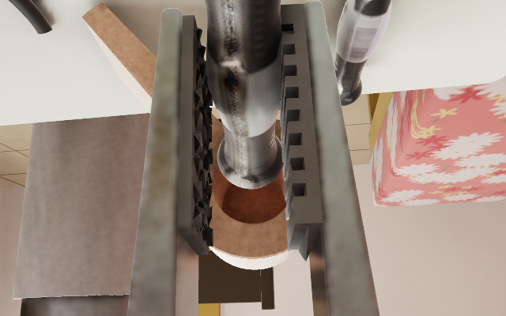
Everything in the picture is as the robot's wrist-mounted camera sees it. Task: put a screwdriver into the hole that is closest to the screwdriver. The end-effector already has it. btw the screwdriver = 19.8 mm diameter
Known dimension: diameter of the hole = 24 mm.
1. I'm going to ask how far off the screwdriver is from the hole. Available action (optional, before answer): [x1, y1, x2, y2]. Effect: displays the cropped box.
[70, 26, 360, 316]
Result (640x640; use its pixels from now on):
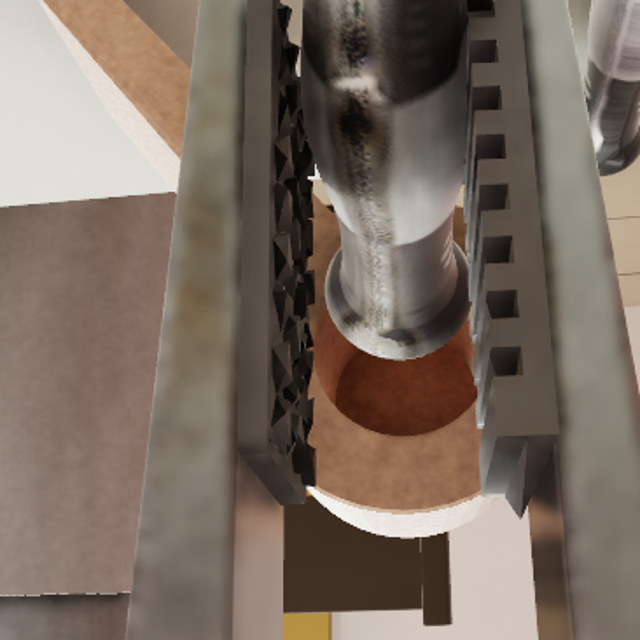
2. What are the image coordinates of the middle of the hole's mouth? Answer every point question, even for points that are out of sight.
[403, 346]
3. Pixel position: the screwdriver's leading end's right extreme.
[471, 290]
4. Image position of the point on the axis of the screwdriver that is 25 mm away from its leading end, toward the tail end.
[395, 215]
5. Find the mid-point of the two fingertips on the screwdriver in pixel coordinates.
[386, 45]
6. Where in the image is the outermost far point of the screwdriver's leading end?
[395, 230]
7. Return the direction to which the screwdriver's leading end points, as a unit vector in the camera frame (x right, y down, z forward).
[0.02, 0.36, 0.93]
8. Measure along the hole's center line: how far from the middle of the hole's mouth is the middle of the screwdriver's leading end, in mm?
Can't tell exactly when looking along the axis: about 0 to 3 mm. A look from the side would settle it.
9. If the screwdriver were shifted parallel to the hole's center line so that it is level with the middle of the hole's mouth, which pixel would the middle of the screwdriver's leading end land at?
[400, 296]
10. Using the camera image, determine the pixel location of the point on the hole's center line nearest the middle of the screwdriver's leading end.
[402, 345]
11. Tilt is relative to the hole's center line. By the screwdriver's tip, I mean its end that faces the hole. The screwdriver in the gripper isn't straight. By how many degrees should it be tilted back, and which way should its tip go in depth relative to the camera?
3.9°, tip away from the camera
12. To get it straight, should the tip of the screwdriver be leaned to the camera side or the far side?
Lean it 3.9° to the far side.
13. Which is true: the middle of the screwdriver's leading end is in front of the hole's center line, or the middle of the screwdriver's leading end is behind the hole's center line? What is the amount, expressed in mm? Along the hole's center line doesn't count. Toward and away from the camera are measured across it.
Behind, 7.1 mm
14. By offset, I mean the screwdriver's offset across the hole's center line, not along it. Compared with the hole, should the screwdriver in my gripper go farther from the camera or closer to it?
It should go closer to the camera.
